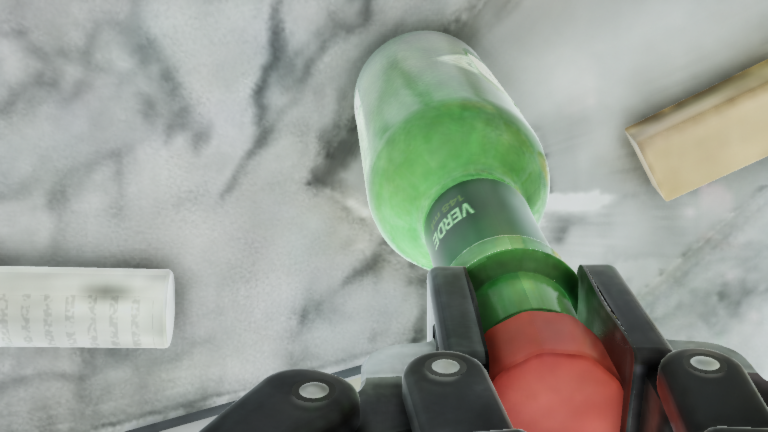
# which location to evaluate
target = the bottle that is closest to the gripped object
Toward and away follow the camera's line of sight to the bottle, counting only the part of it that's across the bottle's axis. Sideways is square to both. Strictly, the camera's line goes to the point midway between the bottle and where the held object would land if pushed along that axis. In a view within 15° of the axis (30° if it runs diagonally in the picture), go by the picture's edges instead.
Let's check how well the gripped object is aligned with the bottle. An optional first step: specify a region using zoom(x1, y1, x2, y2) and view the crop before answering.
zoom(390, 182, 640, 432)
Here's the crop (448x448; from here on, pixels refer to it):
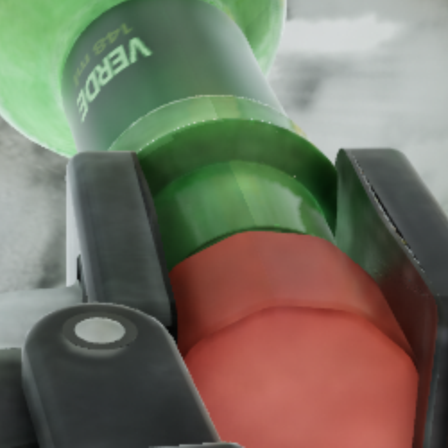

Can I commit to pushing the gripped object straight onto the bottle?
Not yet. Tilt the gripped object's back end 5° further from the camera, pivoting on its leading end. Then push it straight on.

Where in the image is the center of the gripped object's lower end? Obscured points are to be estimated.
(262, 341)

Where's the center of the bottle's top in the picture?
(254, 319)

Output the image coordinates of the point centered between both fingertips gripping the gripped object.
(227, 229)

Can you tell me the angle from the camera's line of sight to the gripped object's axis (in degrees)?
31°

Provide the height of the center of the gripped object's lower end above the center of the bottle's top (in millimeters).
3.4 mm

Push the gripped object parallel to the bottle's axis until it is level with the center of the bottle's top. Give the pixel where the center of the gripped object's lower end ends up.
(254, 321)

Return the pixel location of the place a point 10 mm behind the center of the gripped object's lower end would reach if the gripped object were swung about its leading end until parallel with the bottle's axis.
(287, 403)
